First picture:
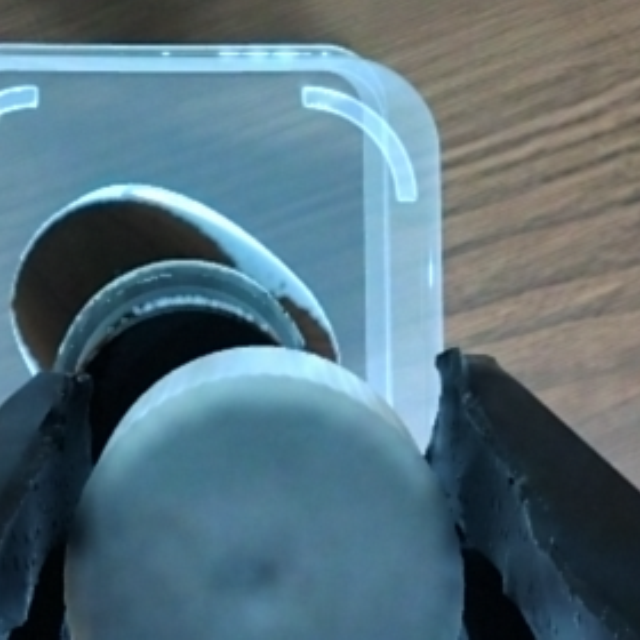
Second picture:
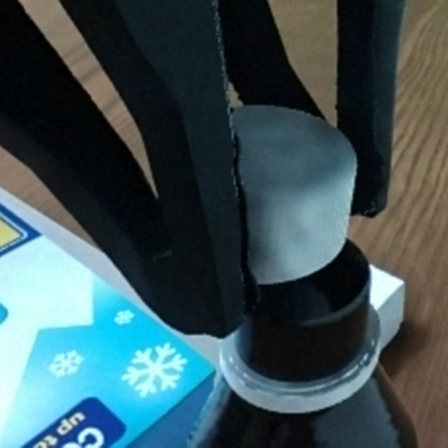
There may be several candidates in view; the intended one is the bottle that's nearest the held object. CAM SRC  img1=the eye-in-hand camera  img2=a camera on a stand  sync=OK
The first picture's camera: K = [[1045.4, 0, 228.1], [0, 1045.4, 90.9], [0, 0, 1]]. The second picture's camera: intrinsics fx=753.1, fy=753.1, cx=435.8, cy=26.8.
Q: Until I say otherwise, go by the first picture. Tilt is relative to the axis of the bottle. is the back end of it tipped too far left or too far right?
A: left

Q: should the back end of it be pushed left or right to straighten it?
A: right

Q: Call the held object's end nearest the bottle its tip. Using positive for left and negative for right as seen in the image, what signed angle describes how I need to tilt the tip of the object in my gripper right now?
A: 4°

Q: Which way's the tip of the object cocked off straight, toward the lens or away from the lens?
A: Away

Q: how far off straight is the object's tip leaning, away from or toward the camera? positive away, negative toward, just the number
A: +5°

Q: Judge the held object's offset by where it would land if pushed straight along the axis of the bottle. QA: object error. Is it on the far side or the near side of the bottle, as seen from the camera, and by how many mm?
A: Far side, 6 mm

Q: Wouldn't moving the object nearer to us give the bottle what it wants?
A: Yes

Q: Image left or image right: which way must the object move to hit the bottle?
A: Image left

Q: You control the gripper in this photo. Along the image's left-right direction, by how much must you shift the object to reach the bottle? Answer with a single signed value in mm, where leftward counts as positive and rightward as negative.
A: +5 mm
